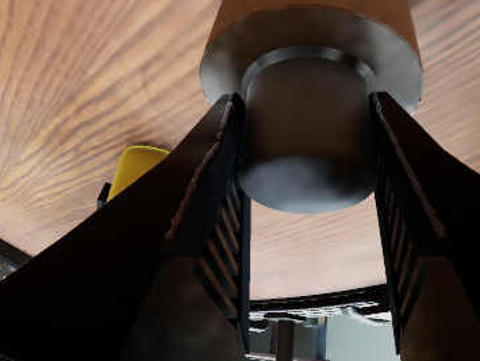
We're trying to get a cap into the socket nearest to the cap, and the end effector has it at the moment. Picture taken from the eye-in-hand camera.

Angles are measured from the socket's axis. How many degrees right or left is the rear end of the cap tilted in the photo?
3° right.

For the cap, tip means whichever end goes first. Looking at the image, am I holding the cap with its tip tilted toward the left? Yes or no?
Yes

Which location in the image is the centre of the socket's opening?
[310, 95]

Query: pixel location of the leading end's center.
[308, 99]

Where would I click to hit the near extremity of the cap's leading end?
[311, 56]

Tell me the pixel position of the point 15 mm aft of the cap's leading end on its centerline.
[308, 148]

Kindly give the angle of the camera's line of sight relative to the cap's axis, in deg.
51 degrees

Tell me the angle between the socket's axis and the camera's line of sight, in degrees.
51 degrees

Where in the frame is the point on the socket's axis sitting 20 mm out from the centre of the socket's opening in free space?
[306, 160]

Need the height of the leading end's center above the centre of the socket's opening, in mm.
1.9 mm

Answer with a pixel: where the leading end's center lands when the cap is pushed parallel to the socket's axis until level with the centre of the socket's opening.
[309, 94]

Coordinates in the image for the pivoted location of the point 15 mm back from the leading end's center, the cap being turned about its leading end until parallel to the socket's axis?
[305, 148]

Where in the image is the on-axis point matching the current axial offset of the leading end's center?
[310, 100]
